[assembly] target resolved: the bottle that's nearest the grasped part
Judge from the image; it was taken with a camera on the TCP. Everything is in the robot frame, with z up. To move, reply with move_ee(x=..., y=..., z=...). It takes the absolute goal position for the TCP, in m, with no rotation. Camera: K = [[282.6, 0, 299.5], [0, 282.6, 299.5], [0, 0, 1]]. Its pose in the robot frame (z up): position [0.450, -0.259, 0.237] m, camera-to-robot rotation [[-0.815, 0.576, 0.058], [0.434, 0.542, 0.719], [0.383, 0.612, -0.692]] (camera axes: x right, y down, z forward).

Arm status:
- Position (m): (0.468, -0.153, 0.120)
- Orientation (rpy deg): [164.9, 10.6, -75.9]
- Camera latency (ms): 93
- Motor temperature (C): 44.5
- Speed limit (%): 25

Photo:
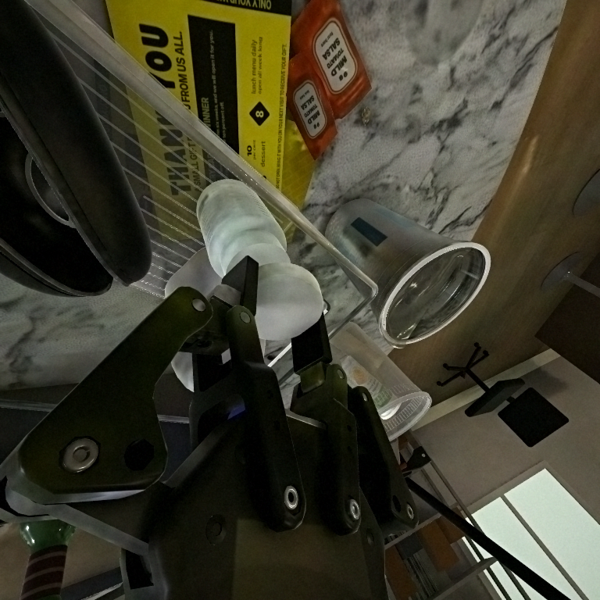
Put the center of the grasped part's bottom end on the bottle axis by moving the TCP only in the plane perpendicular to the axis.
move_ee(x=0.471, y=-0.154, z=0.120)
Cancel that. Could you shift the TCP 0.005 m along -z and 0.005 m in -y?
move_ee(x=0.468, y=-0.158, z=0.115)
